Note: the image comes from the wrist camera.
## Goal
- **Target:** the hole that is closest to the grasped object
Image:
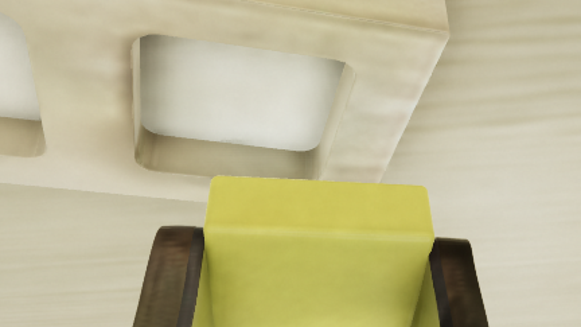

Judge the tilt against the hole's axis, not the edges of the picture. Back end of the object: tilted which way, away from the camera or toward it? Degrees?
Toward the camera, 11.5°
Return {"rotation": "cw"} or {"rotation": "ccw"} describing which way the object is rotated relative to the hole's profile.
{"rotation": "ccw"}
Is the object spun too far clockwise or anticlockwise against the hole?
anticlockwise
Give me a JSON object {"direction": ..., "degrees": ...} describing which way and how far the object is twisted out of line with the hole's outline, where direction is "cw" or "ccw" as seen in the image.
{"direction": "ccw", "degrees": 8.0}
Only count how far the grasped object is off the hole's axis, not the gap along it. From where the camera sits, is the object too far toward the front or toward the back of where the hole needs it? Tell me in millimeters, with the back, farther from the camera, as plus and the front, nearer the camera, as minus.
+1 mm
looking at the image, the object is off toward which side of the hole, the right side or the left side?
the right side
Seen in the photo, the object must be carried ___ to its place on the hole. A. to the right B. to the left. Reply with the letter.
B
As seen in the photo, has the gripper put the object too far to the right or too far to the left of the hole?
It has put it too far to the right.
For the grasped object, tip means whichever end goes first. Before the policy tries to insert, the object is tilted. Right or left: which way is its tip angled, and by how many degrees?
Right, 1.7 degrees
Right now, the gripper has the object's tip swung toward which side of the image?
Right
